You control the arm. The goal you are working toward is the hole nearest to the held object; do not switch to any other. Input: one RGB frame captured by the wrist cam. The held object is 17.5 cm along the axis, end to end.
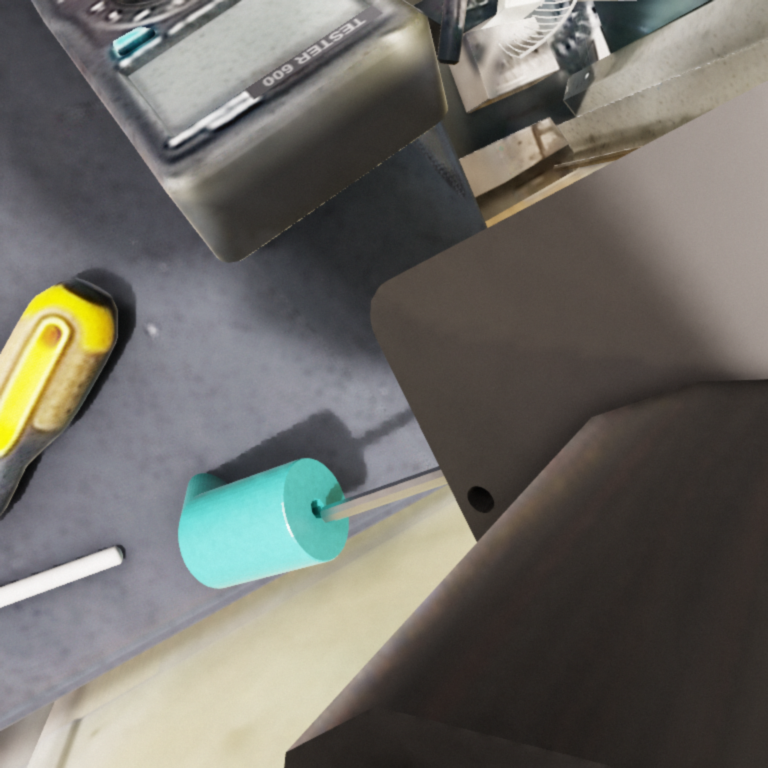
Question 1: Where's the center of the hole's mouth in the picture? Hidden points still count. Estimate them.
[317, 508]
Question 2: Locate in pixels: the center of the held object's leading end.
[323, 515]
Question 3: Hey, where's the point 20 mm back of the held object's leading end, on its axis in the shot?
[380, 496]
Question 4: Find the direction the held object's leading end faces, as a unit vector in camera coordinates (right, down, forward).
[-0.83, 0.36, 0.42]
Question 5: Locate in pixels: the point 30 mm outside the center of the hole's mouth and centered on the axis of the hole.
[402, 482]
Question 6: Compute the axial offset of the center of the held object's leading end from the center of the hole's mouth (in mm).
2.5
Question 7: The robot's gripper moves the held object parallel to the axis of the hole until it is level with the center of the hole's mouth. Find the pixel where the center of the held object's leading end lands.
[317, 517]
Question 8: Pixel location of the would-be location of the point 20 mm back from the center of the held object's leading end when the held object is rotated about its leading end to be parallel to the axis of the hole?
[379, 499]
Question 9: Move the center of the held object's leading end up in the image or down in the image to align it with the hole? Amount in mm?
2.6 mm up
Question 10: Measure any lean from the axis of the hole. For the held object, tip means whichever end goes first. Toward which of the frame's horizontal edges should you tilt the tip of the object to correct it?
Toward the top edge
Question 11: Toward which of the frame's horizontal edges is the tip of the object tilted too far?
Toward the bottom edge
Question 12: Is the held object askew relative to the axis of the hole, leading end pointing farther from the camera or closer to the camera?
Closer
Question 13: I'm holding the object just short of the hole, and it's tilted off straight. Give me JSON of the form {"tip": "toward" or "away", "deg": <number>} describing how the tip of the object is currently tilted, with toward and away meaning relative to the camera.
{"tip": "toward", "deg": 2}
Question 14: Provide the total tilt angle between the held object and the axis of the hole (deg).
3
